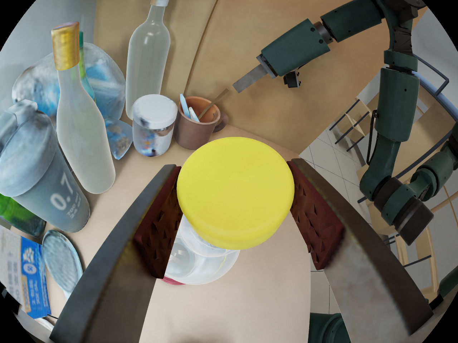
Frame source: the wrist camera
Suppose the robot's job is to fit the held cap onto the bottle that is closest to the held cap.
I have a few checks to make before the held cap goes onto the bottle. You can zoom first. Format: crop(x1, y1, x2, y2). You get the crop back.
crop(120, 110, 320, 310)
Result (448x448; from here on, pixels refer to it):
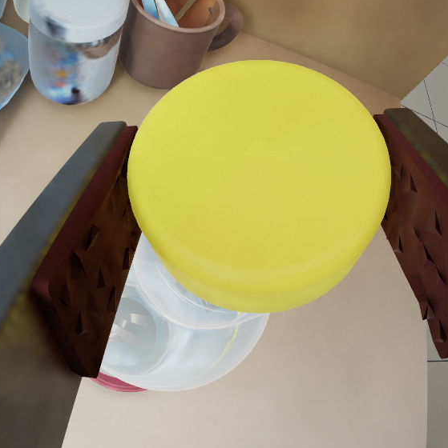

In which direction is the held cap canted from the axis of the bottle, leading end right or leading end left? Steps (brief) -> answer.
Leading end at (258, 201)
10 mm back along its center line: (259, 175)
If it were straight, that would be at (284, 176)
The difference has a component of 23.3 px left
At about 5.82 px/mm, that's 23.3 / 5.82 = 4.0 mm
Its back end leans asin(4.0 / 10) = 24° that way, so its leading end points right
Answer: right
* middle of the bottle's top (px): (227, 236)
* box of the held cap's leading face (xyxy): [147, 112, 369, 314]
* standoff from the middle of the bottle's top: 17.4 mm
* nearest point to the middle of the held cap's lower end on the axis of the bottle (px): (260, 205)
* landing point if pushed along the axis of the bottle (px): (225, 233)
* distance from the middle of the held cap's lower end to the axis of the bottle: 0.7 mm
